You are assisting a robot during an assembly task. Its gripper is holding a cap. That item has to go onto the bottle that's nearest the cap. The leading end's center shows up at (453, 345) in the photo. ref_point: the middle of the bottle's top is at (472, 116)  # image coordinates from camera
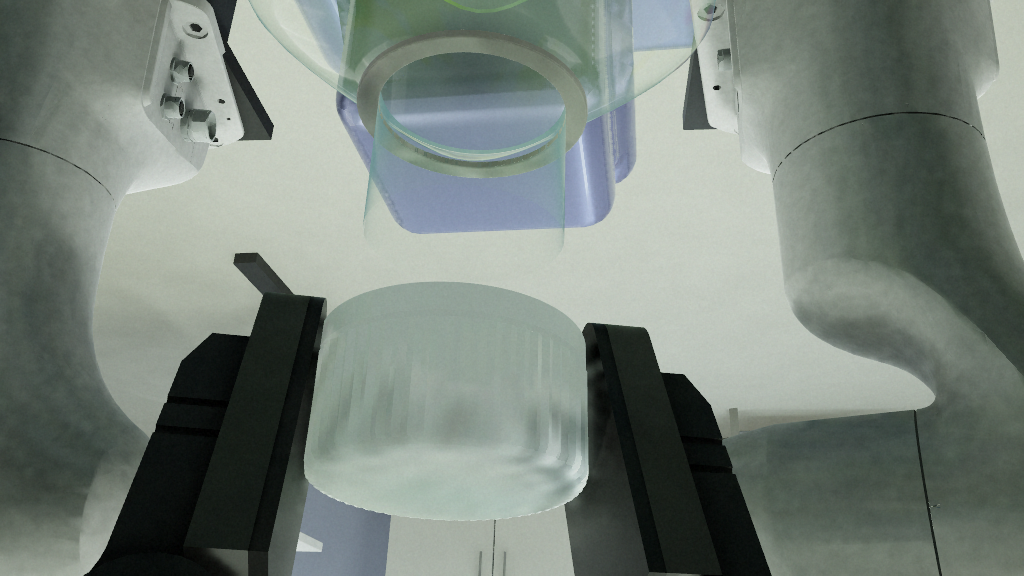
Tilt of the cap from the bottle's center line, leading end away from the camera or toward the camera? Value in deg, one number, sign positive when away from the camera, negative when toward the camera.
4
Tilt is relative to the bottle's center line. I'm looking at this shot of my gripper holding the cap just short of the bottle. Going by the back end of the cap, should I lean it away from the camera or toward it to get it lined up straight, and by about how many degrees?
Away from the camera, 4°
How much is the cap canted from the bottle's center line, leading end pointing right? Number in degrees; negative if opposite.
0
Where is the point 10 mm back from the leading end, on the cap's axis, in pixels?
(449, 423)
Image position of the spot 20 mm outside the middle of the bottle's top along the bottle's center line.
(463, 243)
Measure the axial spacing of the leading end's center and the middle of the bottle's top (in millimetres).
34.2 mm
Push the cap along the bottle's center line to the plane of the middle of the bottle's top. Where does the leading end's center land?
(470, 116)
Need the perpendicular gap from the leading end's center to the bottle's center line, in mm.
0.3 mm
